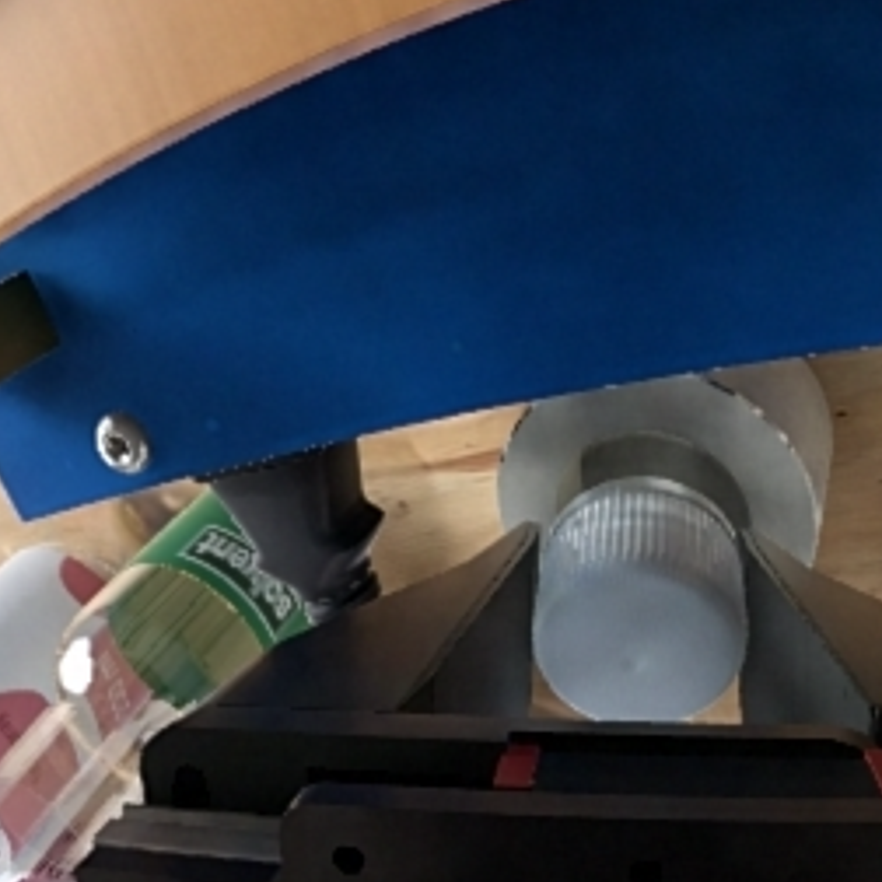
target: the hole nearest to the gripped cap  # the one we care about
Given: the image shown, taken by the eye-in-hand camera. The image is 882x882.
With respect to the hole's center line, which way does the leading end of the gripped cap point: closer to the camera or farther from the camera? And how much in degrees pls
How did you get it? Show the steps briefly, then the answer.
Leading end at [642, 563]
20 mm back along its center line: [640, 637]
If it were straight, that would be at [609, 636]
The difference has a component of 9.0 px closer to the camera
At about 5.25 px/mm, that's 9.0 / 5.25 = 1.7 mm
Its tail end leans asin(1.7 / 20) = 5° that way, so its leading end points farther from the camera
Answer: 5 degrees farther

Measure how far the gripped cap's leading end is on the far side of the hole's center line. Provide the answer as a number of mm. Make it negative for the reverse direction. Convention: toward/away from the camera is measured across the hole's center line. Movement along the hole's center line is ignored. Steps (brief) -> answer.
Leading end at [642, 563], hole at [651, 521]
Gap along the axis ≈ 8.6 mm
Pushed straight in, it lands at [653, 536]
Its miss has a component of 12.7 px farther from the camera
Scale that way ≈ 4.94 px/mm
Offset = 12.7 / 4.94 = 2.6 mm
Answer: 2.6

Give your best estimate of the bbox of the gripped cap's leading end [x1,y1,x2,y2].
[544, 476, 739, 641]

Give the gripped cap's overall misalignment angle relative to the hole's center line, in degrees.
13
